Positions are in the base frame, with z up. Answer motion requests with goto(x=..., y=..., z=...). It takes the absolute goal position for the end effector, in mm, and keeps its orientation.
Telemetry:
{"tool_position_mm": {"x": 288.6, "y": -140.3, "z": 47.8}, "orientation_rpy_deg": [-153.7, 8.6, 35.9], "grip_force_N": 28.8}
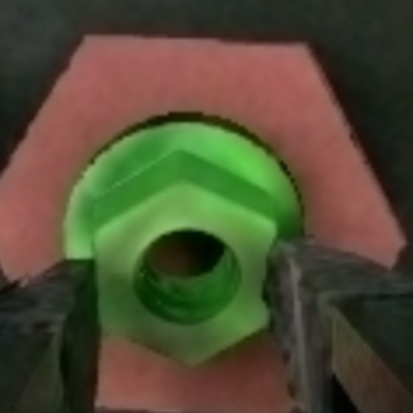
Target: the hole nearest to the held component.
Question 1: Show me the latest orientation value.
[-153.7, 8.6, 35.9]
